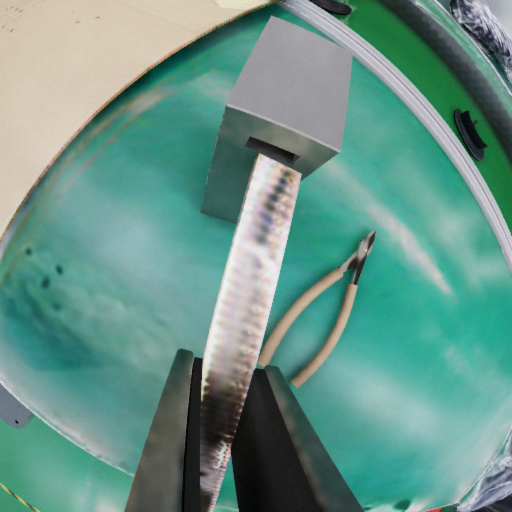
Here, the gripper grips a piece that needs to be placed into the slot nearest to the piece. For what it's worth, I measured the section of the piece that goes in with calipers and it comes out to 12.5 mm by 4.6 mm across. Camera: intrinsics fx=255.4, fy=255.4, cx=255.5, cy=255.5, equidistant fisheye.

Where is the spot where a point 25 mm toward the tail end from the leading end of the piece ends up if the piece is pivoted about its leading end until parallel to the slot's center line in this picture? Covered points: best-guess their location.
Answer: (253,256)

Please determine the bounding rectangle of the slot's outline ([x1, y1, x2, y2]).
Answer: [244, 136, 300, 164]

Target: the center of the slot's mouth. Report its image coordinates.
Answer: (272,150)

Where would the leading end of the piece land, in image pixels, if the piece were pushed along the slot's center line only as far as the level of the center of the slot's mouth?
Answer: (279,159)

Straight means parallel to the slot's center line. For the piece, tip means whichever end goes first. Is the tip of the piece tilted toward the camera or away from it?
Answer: toward

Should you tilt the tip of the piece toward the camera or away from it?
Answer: away

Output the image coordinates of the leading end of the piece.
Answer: (278,163)

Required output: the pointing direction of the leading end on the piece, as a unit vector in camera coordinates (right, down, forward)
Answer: [0.25, -0.97, 0.05]

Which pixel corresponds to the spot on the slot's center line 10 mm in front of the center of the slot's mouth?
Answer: (262,185)

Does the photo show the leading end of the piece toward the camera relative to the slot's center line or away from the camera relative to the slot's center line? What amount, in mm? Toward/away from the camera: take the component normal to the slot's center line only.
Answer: 3 mm away

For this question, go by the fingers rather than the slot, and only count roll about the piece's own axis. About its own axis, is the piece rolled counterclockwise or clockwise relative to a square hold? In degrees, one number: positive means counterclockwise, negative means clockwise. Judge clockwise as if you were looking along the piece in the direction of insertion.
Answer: -2

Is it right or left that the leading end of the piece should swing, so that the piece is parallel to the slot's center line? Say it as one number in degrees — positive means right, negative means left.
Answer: 1

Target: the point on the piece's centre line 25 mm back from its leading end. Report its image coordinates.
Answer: (254,257)
